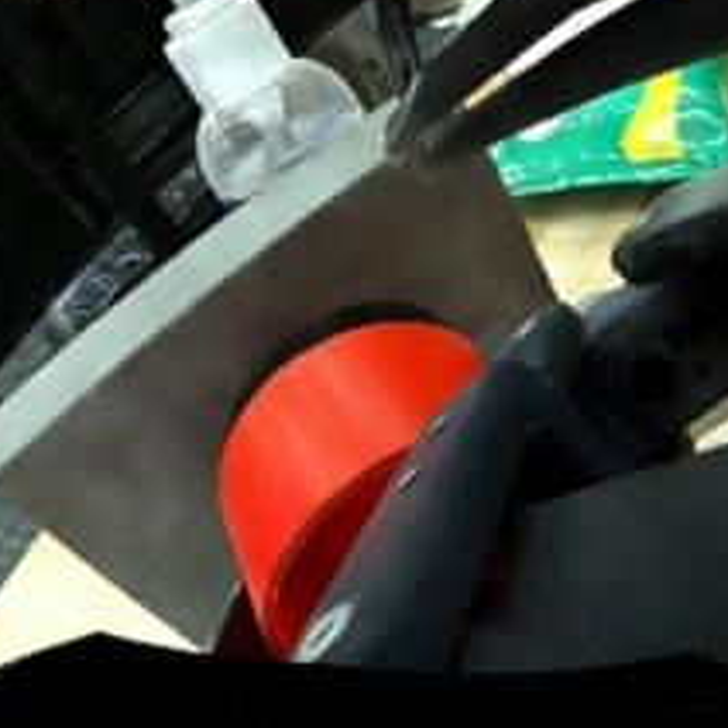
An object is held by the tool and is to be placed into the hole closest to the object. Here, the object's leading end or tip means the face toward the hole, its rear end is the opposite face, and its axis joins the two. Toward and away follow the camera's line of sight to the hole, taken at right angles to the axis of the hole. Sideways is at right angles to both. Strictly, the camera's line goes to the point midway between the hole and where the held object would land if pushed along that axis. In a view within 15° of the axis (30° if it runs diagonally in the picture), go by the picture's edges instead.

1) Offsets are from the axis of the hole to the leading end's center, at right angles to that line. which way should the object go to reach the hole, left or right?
right
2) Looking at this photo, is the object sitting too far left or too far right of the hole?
It's sitting too far left.
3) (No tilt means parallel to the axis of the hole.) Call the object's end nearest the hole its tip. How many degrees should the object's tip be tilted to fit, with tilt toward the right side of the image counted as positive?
-4°
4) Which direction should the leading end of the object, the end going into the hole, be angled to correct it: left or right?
left
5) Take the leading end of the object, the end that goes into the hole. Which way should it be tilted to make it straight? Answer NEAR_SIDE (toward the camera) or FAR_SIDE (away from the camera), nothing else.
FAR_SIDE
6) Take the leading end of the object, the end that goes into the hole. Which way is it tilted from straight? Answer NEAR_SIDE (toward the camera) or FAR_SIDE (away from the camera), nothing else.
NEAR_SIDE
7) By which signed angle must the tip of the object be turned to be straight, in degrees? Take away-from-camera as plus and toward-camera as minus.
+6°
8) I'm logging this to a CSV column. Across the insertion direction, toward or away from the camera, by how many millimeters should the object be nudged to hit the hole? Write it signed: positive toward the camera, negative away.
-9.3
